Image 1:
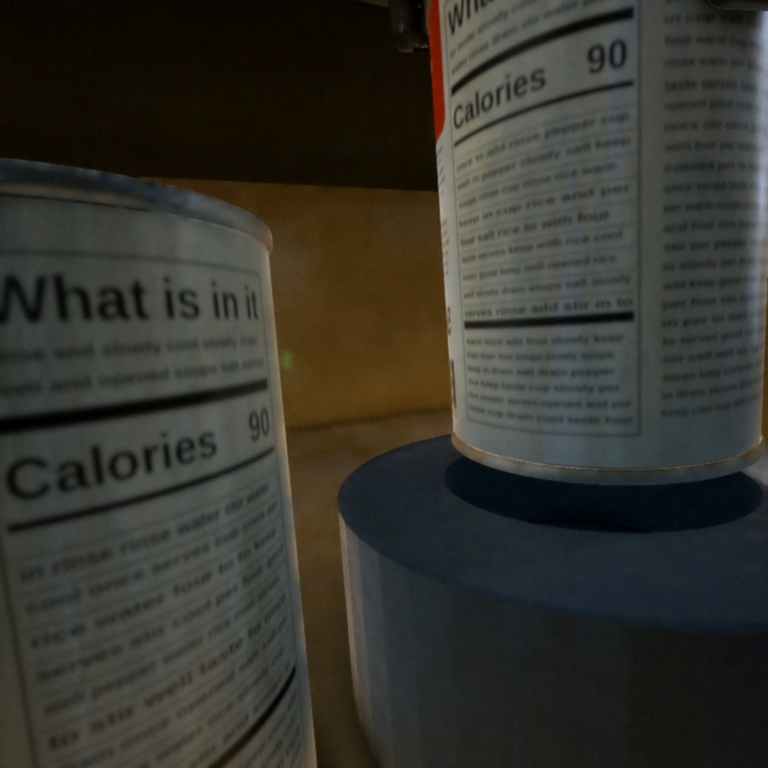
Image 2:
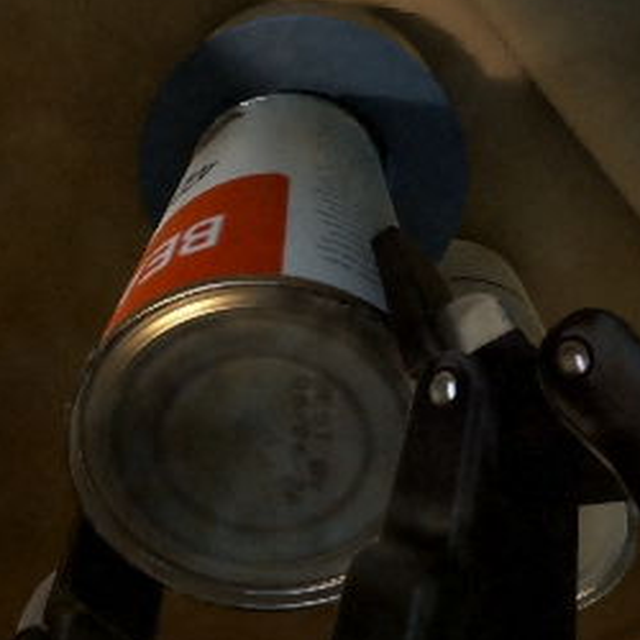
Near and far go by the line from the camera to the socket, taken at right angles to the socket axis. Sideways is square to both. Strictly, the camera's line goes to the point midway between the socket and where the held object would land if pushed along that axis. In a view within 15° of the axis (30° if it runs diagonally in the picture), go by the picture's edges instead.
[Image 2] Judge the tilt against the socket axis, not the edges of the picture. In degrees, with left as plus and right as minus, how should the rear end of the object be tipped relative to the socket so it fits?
+3°
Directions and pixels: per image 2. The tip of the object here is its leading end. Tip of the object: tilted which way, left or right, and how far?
3° to the left
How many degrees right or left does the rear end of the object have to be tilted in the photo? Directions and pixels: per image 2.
3° left.
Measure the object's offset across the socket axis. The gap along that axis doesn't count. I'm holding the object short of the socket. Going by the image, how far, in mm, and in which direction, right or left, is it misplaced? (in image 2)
4.5 mm, left
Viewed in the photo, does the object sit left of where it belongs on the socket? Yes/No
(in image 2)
Yes
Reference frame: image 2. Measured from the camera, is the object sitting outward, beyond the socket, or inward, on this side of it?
Inward
